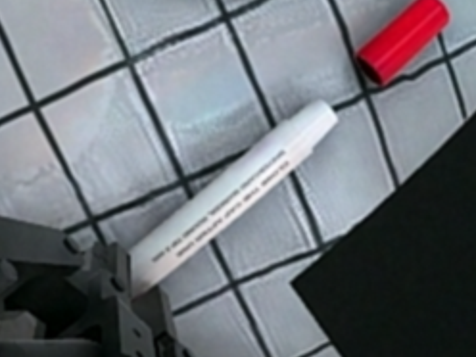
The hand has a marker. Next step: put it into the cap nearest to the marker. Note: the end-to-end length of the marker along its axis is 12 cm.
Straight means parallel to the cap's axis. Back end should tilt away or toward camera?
away

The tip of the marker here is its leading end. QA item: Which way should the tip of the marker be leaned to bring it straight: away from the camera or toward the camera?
The tip should be leaned 5° toward the camera.
